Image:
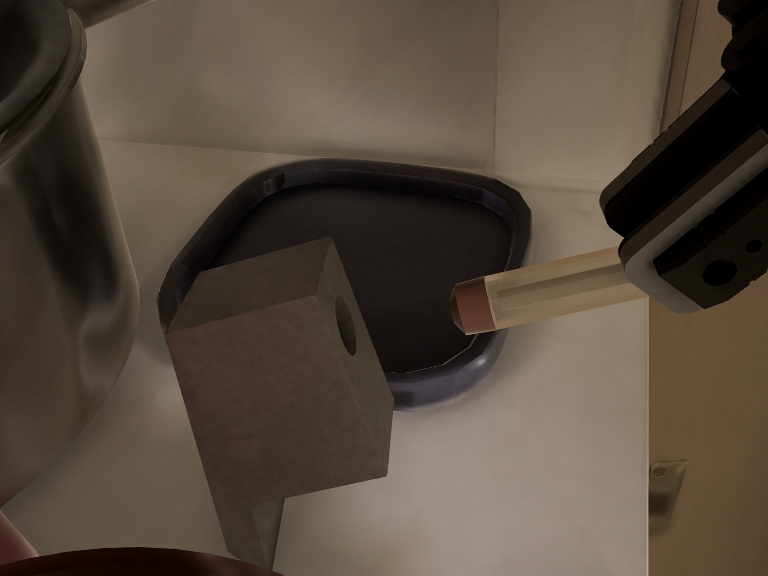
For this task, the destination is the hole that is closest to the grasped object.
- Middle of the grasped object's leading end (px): [452, 311]
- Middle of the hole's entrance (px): [346, 325]
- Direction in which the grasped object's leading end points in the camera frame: [-0.96, 0.22, 0.17]
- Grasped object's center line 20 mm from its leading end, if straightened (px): [537, 290]
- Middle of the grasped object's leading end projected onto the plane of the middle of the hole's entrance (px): [350, 336]
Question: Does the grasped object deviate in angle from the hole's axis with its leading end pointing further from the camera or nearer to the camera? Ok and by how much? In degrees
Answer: 2 deg nearer
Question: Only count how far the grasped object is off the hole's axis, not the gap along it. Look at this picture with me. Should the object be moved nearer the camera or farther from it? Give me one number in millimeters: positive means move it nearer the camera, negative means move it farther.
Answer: +2 mm
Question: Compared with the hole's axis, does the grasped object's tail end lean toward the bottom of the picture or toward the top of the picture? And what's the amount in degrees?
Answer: 1 deg down
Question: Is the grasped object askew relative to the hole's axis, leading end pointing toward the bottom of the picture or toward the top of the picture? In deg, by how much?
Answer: 1 deg up
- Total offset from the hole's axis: 3 mm
